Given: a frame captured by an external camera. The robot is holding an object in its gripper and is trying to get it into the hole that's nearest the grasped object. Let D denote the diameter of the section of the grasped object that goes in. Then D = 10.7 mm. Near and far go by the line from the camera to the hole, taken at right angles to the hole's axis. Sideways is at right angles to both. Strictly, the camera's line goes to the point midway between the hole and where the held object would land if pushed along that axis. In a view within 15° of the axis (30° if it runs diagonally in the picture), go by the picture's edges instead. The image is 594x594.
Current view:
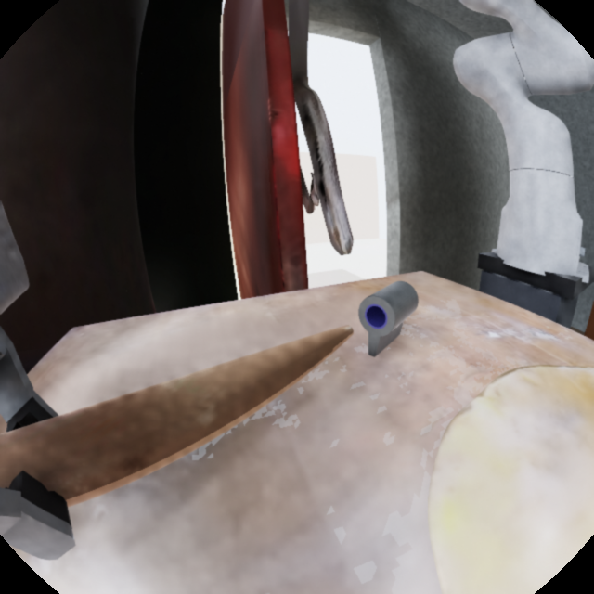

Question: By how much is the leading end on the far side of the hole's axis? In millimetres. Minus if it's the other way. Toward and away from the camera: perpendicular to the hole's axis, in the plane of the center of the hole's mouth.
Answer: +6.3
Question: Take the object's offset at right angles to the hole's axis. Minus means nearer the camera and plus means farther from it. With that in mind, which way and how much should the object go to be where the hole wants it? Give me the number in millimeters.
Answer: -6.3 mm
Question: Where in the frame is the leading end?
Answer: [349, 329]
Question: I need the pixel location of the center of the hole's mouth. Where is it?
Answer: [375, 316]
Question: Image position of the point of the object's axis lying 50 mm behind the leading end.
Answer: [276, 369]
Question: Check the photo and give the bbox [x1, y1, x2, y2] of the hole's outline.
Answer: [366, 306, 385, 327]
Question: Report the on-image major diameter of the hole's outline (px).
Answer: 22 px
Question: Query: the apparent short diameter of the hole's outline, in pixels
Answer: 18 px
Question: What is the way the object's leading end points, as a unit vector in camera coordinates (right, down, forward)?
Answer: [0.72, -0.24, 0.65]
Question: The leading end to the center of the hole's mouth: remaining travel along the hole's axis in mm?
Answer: 17.2 mm
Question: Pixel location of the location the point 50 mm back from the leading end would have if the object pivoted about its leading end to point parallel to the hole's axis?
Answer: [277, 373]
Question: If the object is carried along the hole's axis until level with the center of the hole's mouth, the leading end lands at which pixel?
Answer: [366, 318]
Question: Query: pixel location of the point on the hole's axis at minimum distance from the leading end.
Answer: [359, 328]
